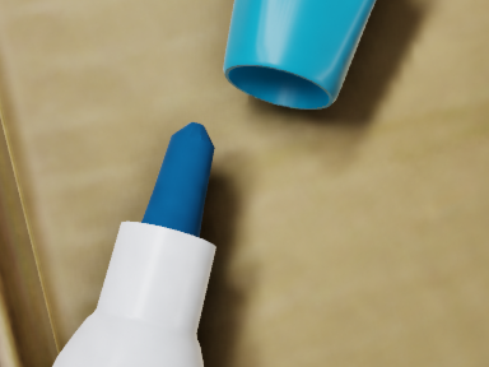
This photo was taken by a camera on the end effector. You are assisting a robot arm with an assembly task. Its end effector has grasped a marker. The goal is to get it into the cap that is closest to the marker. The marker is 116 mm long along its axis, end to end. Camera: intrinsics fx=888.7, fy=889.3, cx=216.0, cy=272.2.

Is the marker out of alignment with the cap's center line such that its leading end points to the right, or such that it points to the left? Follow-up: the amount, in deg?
1° left

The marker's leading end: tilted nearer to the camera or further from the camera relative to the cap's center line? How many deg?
1° further

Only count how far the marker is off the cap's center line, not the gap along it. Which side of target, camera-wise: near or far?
Near.

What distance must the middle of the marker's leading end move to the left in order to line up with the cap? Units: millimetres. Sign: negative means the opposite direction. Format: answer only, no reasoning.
-7

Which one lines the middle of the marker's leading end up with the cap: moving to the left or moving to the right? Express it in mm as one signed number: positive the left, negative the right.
-7

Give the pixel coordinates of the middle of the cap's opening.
(278, 88)

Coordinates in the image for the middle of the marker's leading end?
(197, 124)

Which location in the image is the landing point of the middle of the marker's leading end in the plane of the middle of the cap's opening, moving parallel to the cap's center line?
(213, 67)
